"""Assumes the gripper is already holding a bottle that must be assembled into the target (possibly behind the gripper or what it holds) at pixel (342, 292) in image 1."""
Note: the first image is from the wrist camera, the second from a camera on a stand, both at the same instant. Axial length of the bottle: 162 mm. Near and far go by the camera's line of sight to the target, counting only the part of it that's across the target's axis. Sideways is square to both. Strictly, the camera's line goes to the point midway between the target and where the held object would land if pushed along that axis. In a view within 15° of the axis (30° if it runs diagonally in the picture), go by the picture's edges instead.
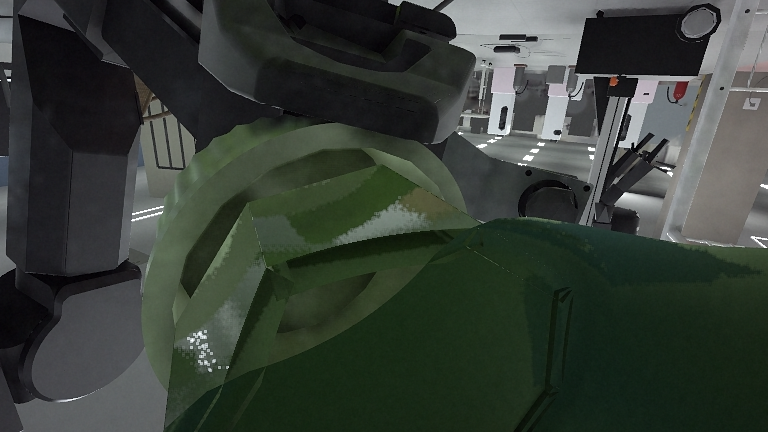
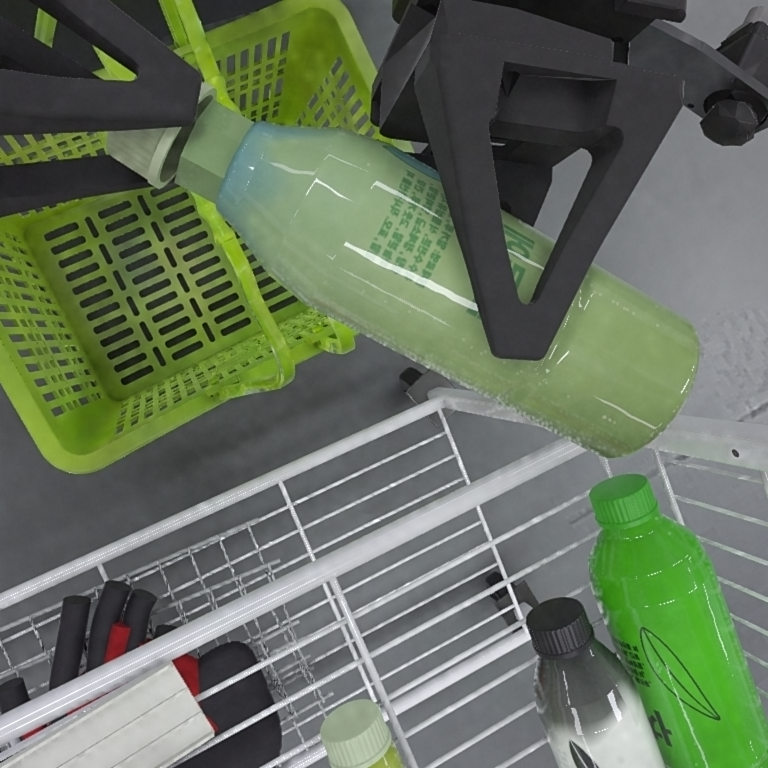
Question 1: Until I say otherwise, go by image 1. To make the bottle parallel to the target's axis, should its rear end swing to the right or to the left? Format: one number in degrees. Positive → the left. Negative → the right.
-5.3
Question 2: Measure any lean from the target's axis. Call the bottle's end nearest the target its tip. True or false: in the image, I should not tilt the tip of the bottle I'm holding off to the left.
False
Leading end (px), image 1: (349, 309)
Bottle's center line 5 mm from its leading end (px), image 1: (370, 346)
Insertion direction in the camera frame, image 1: [-0.50, -0.31, 0.81]
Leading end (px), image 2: (195, 143)
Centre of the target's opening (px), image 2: (186, 139)
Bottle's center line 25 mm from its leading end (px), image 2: (276, 187)
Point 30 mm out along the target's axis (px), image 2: (277, 200)
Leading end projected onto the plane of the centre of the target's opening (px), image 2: (187, 137)
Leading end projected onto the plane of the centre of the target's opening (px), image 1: (337, 294)
